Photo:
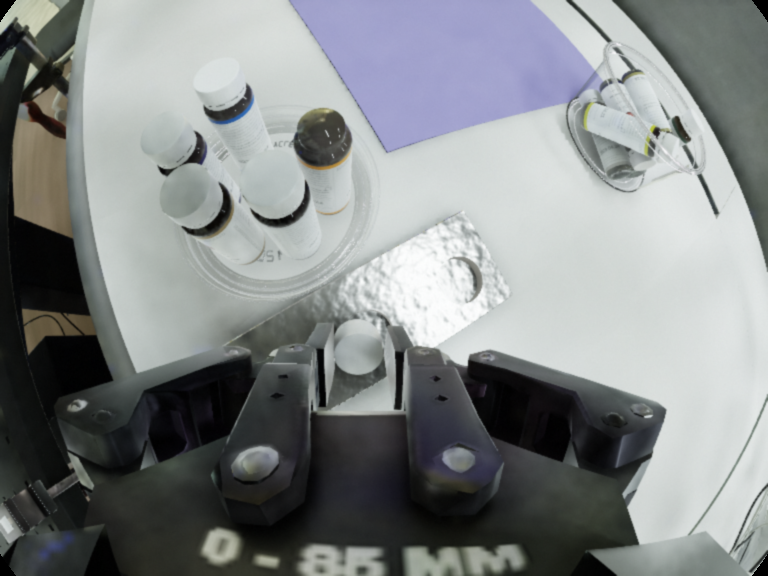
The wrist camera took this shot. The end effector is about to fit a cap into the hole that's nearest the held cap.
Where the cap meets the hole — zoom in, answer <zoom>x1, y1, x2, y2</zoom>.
<zoom>270, 280, 400, 410</zoom>
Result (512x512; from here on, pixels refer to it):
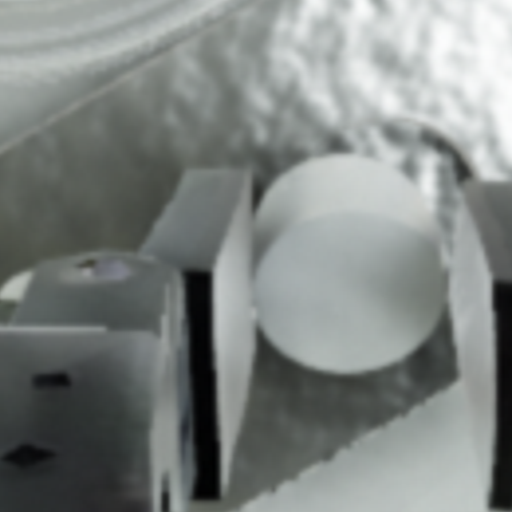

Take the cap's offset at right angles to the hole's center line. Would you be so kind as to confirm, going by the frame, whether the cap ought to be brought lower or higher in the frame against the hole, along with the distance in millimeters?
Higher, 1.5 mm

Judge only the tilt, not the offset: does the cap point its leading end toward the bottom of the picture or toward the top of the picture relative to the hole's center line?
up

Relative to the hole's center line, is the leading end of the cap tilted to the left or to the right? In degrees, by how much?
3 deg left

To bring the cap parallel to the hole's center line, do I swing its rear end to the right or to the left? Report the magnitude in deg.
3 deg left

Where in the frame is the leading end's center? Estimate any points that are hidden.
(341, 232)

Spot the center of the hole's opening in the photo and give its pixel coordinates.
(389, 217)

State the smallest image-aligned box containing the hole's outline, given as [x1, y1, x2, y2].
[287, 116, 490, 319]

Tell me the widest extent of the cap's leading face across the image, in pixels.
178

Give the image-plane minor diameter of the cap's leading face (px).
152

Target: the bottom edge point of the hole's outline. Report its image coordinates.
(389, 319)

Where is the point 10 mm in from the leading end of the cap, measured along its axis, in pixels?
(347, 278)

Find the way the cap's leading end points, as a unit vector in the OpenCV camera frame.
[-0.14, -0.36, 0.92]

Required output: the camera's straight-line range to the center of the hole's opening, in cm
16.1 cm

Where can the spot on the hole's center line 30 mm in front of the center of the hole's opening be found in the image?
(408, 224)

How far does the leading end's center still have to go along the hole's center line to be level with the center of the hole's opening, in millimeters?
Hard to tell when looking along the axis: roughly 6 to 24 mm. A side view would settle it.

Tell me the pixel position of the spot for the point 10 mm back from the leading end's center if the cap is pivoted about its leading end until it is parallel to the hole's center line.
(343, 235)

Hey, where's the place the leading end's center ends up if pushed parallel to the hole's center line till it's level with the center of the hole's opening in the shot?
(338, 229)
